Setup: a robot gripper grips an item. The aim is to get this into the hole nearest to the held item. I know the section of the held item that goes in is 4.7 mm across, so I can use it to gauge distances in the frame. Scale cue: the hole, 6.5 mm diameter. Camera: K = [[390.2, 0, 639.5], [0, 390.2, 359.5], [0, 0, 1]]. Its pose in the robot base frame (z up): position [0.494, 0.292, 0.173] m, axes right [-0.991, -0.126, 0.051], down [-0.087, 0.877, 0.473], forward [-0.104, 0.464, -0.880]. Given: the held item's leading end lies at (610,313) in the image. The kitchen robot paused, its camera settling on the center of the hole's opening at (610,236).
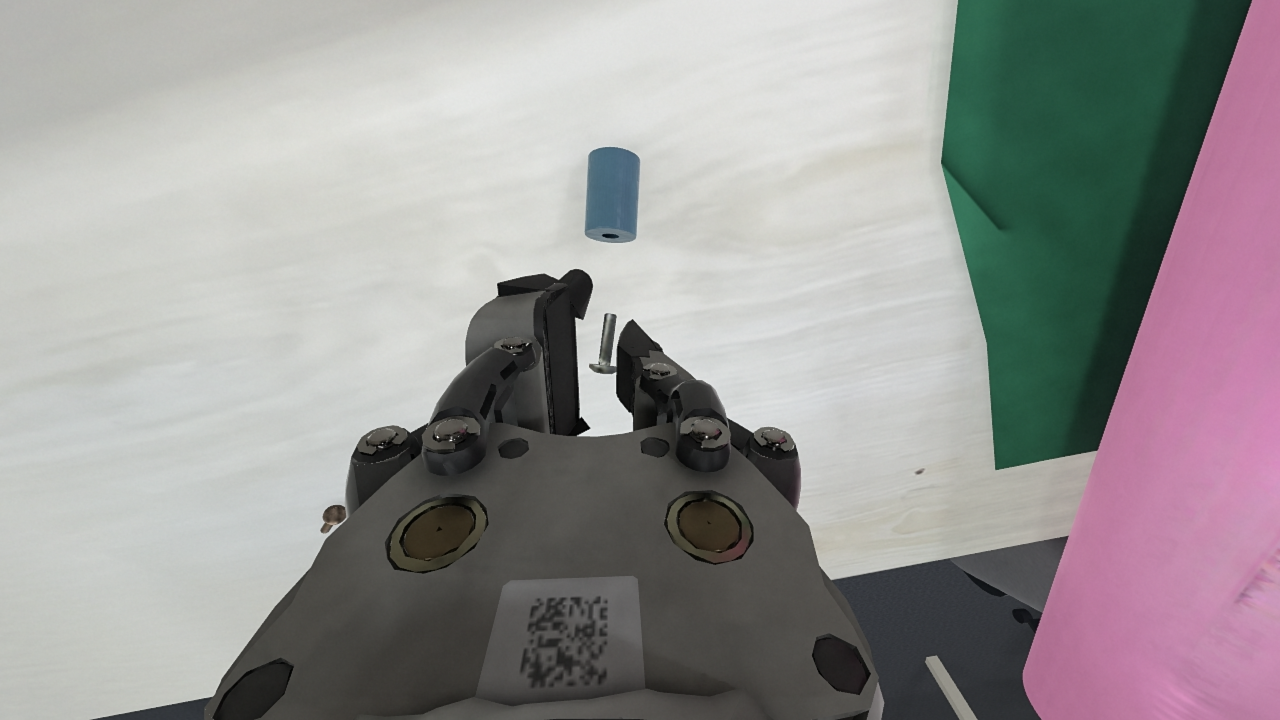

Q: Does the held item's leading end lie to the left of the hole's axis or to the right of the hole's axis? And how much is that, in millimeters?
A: right, 1.6 mm
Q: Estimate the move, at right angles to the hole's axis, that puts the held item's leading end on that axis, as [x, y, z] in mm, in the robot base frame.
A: [1.6, -1.2, 2.6]
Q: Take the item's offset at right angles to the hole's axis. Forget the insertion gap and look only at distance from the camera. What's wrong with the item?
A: Too far from the camera.
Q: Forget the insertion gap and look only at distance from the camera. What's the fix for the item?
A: Move it toward the camera.
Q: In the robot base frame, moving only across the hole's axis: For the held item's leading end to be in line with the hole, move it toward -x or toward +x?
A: +x
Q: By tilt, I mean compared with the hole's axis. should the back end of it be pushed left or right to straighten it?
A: right
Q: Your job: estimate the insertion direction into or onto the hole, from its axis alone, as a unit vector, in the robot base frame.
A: [0.04, -0.90, -0.44]
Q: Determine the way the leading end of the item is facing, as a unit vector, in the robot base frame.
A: [-0.04, -0.89, -0.45]
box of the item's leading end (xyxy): [604, 312, 616, 314]
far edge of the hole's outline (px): (610,238)
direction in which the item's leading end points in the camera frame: [0.13, -0.99, -0.02]
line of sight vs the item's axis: 84.9°
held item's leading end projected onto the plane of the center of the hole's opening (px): (614,238)
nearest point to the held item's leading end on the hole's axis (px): (606,313)
